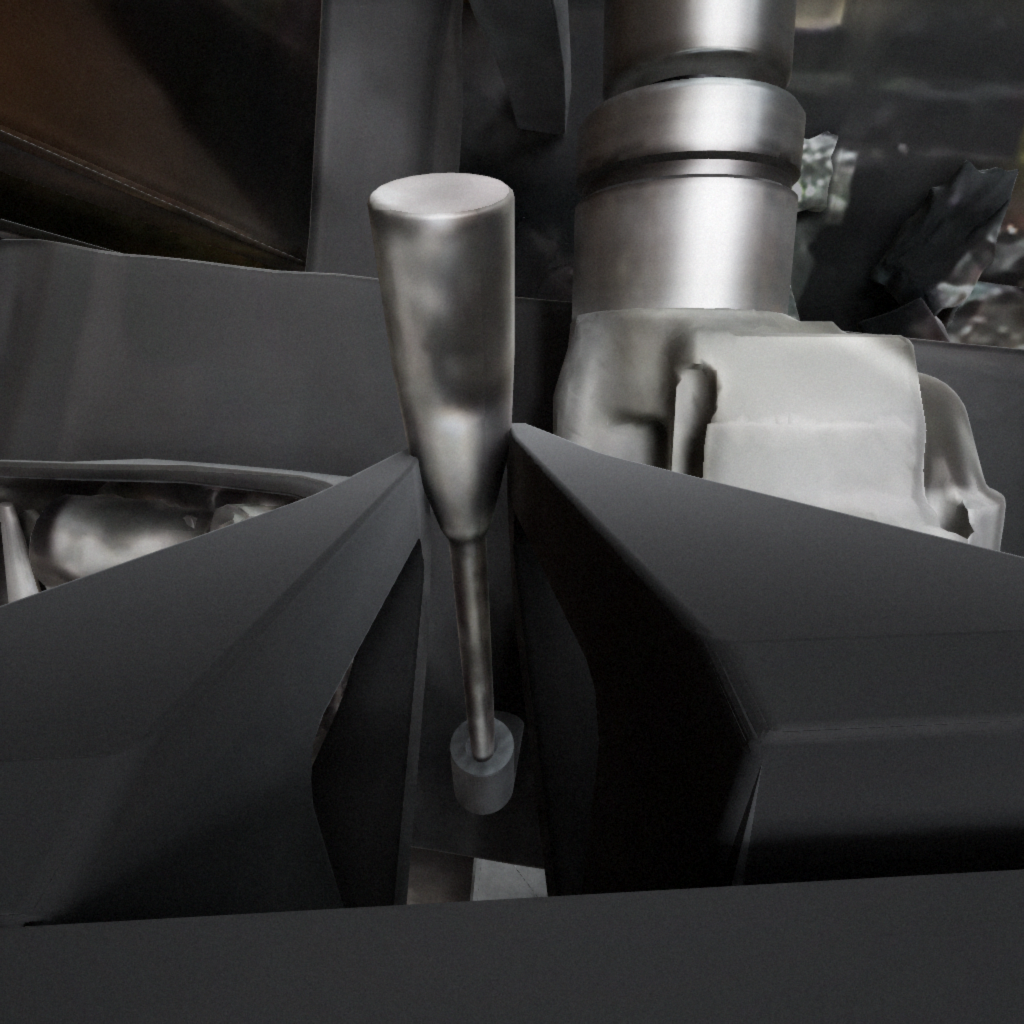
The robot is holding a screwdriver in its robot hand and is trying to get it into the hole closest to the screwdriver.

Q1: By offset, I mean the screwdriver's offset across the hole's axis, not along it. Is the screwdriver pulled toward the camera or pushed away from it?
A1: pulled
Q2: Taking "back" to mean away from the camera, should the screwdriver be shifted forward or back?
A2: back
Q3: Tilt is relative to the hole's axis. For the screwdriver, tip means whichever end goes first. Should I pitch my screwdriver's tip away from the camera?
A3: No.
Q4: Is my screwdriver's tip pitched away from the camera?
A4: Yes.
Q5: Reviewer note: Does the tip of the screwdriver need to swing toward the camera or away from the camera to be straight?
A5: The tip needs to swing 2.7° toward the camera.
